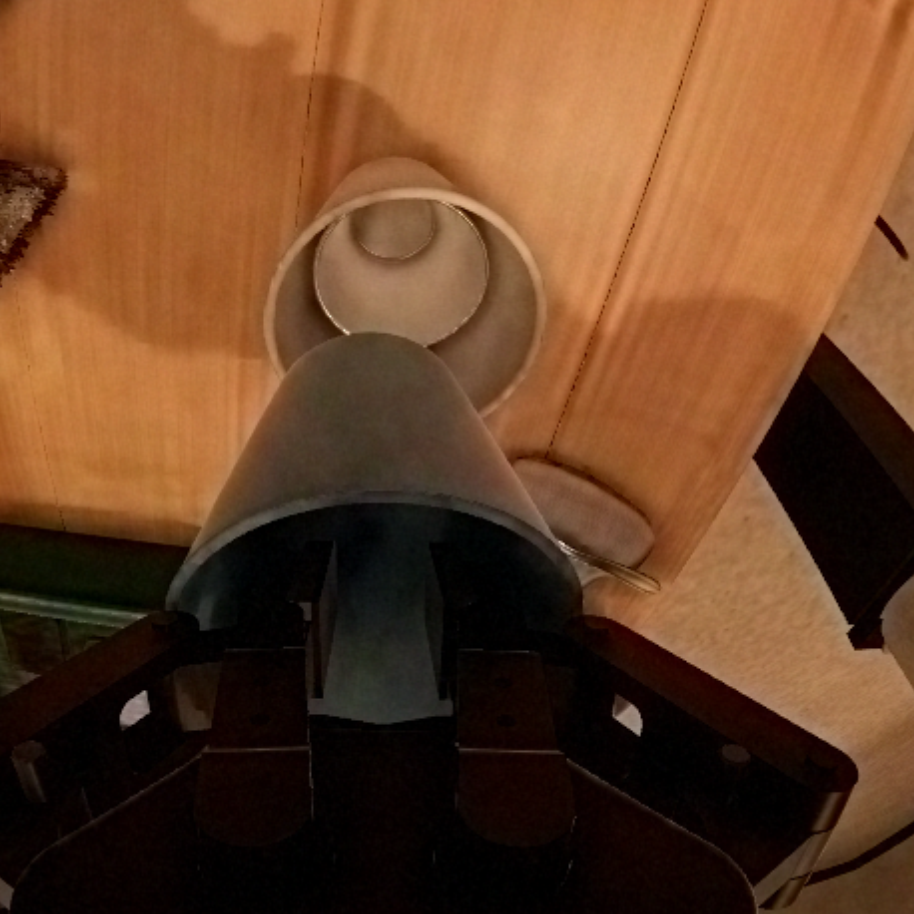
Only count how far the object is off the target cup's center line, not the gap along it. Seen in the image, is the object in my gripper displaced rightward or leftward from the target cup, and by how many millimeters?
Leftward, 12.9 mm
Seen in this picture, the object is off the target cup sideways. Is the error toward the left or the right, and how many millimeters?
Toward the left, 12.9 mm
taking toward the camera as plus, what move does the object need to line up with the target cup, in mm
+5.9 mm
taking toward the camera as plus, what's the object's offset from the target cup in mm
-5.9 mm
